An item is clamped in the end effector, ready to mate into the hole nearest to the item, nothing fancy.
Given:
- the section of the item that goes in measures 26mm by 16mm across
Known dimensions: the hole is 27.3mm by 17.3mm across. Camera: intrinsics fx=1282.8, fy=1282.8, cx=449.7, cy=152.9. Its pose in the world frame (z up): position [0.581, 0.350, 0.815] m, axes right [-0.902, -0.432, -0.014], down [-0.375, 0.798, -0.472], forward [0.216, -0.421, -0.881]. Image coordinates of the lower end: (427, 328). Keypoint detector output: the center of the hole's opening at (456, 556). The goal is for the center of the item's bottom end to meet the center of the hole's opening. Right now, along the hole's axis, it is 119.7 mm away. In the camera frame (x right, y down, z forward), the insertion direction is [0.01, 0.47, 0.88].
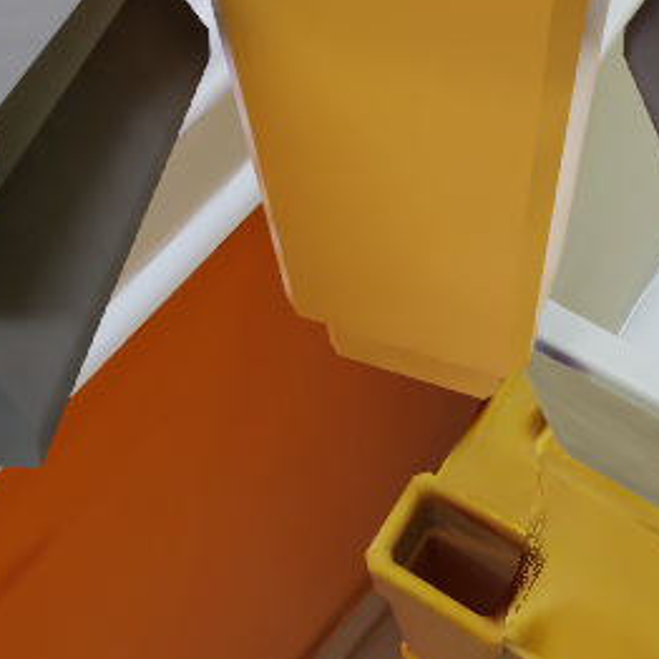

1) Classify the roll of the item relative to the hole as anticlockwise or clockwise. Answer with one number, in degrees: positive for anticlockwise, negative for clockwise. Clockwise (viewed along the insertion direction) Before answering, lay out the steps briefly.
Across its lower end, its midline runs from (345, 303) to (510, 353)
Matched to the hole, that would run from (354, 286) to (502, 371)
So it's rolled about 14° anticlockwise
Answer: 14
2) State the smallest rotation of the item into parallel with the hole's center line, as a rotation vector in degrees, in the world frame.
[-2, 0, 0]
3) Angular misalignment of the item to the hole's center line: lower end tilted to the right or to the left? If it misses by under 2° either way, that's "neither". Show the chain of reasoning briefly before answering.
Lower end at (427, 328)
50 mm back along its center line: (423, 164)
If it were straight, that would be at (414, 174)
The difference has a component of 9.1 px to the right
At about 8.68 px/mm, that's 9.1 / 8.68 = 1.0 mm
Its upper end leans asin(1.0 / 50) = 1° that way, so its lower end points to the left
Answer: neither
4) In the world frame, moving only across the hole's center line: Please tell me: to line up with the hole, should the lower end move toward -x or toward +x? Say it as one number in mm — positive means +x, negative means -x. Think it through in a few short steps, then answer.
Move to the right ≈ 3.2 mm, along [-0.90, -0.43, 0.00]
Move toward the bottom of the picture ≈ 10.3 mm, along [-0.43, 0.90, 0.00]
x: 3.2 × -0.9 + 10.3 × -0.43 = -7.3 mm
Answer: -7.3
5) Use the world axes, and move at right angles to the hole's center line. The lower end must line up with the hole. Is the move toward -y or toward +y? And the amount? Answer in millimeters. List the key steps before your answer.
Move to the right ≈ 3.2 mm, along [-0.90, -0.43, 0.00]
Move toward the bottom of the picture ≈ 10.3 mm, along [-0.43, 0.90, 0.00]
y: 3.2 × -0.43 + 10.3 × 0.9 = 7.9 mm
Answer: +y, 7.9 mm
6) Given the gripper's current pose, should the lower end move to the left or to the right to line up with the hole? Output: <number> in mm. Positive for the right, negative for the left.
3.2
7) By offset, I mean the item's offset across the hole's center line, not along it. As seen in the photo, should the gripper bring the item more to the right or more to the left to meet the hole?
It should bring it more to the right.
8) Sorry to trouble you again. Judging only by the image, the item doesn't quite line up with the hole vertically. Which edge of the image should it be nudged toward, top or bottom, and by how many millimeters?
Bottom, 10.3 mm
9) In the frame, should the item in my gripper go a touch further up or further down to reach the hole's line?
down
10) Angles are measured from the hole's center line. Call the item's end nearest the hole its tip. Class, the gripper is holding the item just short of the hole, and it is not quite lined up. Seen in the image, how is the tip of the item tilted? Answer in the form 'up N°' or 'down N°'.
down 2°
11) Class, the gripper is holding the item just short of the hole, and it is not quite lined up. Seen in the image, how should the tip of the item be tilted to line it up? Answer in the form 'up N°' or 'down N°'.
up 2°
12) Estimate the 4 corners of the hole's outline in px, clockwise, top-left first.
(425, 492), (527, 554), (488, 623), (385, 557)
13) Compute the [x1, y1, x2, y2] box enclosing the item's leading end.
[326, 257, 525, 403]
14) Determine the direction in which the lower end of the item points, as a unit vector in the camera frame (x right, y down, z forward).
[-0.01, 0.50, 0.87]
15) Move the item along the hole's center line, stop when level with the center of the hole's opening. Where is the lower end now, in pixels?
(442, 510)
